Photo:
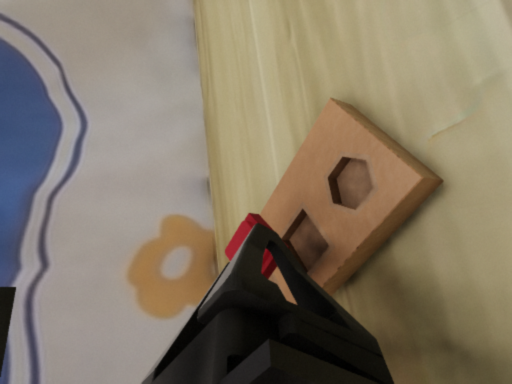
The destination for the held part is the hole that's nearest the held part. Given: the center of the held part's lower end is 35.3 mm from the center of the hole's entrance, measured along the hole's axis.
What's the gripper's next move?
Tilt the held part's tail end 2 degrees down in the image and 12 degrees away from the camera, pivoting on its leading end. Roll it 9 degrees clockwise, as seen from its tail end. Move the held part 3.0 mm up in the image. Then slide it straight in.
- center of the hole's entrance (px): (302, 242)
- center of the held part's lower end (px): (260, 250)
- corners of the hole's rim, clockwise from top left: (302, 208), (329, 246), (302, 278), (280, 240)
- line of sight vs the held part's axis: 42 degrees
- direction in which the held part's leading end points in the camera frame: [0.68, 0.13, 0.72]
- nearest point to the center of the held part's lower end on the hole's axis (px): (260, 245)
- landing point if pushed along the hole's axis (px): (303, 247)
